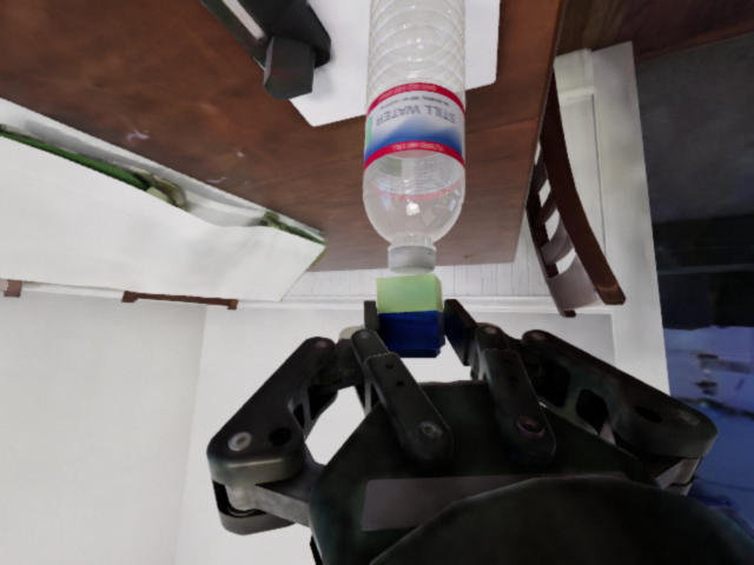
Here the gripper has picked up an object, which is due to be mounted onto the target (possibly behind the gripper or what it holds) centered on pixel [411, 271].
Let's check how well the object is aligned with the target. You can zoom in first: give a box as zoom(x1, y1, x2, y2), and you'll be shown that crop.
zoom(330, 220, 480, 370)
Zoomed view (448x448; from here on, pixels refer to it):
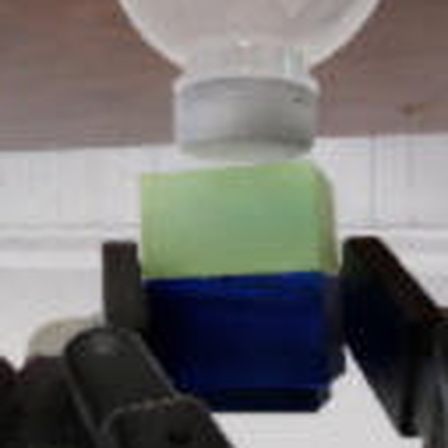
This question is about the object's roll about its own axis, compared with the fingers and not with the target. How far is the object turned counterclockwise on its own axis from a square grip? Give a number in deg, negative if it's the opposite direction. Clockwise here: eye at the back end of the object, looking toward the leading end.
22
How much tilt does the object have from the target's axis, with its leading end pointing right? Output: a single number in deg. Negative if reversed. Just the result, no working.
-4
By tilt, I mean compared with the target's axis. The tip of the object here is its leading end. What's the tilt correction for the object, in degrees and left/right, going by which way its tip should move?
4° right
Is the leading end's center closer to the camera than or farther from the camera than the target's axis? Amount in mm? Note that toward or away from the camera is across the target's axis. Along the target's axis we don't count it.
Can't tell exactly from this view: probably between 8.0 mm closer and 8.0 mm farther. I'd look again from closer, or from another side.
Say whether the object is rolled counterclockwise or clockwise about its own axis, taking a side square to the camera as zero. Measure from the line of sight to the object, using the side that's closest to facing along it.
counterclockwise
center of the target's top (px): (244, 152)
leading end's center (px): (241, 179)
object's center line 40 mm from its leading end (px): (252, 389)
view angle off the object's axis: 81°
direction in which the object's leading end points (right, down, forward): [-0.04, -0.99, 0.15]
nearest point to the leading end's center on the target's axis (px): (243, 183)
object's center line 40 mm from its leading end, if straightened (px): (237, 389)
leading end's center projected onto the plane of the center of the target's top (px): (242, 148)
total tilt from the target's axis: 4°
